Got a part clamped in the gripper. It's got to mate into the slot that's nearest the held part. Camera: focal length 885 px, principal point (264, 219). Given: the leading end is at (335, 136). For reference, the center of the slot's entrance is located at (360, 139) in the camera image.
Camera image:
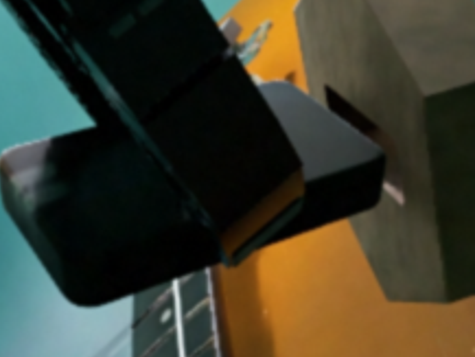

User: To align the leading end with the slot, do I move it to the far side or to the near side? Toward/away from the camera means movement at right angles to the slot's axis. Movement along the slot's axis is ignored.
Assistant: far side
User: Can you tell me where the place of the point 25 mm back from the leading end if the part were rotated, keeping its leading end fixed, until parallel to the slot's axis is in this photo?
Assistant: (264, 157)
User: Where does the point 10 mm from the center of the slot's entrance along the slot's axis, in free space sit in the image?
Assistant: (333, 148)
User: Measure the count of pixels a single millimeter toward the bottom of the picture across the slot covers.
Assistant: 2.9
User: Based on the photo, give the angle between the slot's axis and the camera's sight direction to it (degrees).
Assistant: 74
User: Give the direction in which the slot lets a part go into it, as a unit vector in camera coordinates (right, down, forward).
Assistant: [0.94, -0.29, 0.16]
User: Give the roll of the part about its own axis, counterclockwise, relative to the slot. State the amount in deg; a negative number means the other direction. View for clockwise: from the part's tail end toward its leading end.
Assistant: -13
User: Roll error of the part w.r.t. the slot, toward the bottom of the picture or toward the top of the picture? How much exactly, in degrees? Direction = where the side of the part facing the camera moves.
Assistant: 13° down
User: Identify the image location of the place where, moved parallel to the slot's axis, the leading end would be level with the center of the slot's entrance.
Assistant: (364, 127)
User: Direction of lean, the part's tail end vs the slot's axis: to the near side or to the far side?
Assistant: near side
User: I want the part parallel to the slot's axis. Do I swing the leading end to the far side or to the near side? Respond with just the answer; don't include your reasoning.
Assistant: near side
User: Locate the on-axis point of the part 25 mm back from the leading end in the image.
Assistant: (271, 155)
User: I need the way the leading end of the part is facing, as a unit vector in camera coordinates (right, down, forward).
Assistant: [0.84, -0.29, 0.46]
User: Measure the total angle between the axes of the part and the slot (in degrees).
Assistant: 18
